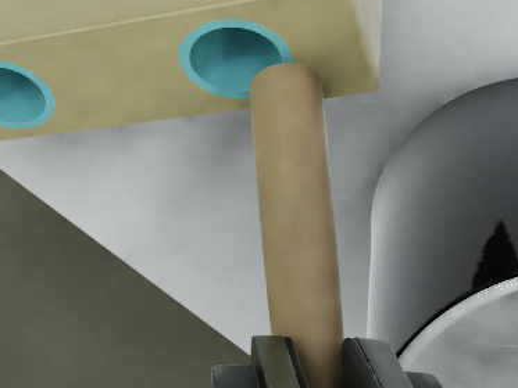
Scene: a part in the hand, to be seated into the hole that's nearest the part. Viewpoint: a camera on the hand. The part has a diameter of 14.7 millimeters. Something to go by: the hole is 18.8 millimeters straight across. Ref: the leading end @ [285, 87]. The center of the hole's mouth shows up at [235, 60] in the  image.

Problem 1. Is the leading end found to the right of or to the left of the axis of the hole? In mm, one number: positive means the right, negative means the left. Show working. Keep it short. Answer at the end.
Leading end at [285, 87], hole at [235, 60]
Gap along the axis ≈ 1.9 mm
Pushed straight in, it lands at [286, 80]
Its miss has a component of 52.9 px to the right
Scale that way ≈ 4.93 px/mm
Offset = 52.9 / 4.93 = 10.7 mm
Final answer: 10.7

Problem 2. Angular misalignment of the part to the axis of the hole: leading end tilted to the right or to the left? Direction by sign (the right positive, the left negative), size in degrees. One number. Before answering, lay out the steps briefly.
Leading end at [285, 87]
50 mm back along its center line: [304, 300]
If it were straight, that would be at [261, 299]
The difference has a component of 41.9 px to the right
At about 5.72 px/mm, that's 41.9 / 5.72 = 7.3 mm
Its rear end leans asin(7.3 / 50) = 8° that way, so its leading end points to the left
Final answer: -8

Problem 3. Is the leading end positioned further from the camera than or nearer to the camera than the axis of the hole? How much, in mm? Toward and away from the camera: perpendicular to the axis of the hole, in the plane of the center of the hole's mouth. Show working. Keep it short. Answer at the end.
Leading end at [285, 87], hole at [235, 60]
Gap along the axis ≈ 1.9 mm
Pushed straight in, it lands at [286, 80]
Its miss has a component of 14.5 px further from the camera
Scale that way ≈ 3.34 px/mm
Offset = 14.5 / 3.34 = 4.3 mm
Final answer: Further, 4.3 mm

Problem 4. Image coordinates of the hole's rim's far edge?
[232, 91]

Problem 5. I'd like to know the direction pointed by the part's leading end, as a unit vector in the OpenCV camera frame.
[0.01, -0.82, 0.57]

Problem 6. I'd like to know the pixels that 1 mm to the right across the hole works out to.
4.9
